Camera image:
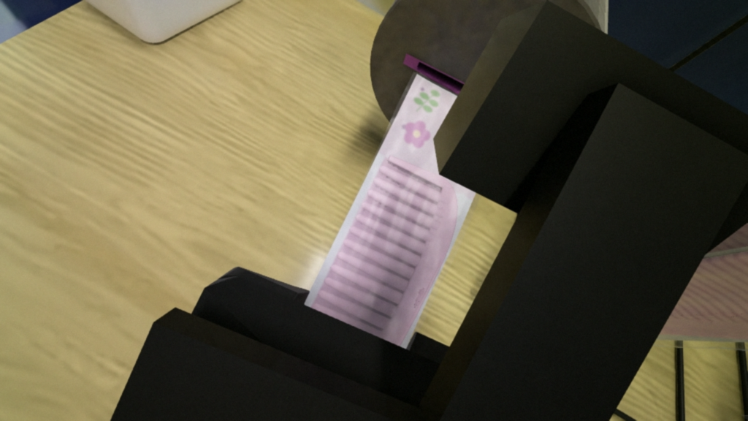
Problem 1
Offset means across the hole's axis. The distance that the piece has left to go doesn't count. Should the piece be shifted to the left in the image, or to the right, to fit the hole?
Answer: It should be shifted to the right.
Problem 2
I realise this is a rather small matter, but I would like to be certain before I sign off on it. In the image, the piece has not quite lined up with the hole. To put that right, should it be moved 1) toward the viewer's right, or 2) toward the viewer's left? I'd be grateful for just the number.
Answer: 1
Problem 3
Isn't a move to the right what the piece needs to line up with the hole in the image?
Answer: Yes
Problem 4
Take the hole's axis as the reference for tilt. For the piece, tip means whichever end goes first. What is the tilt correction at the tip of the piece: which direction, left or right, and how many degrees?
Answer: Left, 5°
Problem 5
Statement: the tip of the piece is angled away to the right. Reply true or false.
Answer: true
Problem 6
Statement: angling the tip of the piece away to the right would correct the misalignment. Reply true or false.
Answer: false
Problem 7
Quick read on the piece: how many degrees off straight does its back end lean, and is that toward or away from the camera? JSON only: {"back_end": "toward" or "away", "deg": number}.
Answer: {"back_end": "away", "deg": 20}
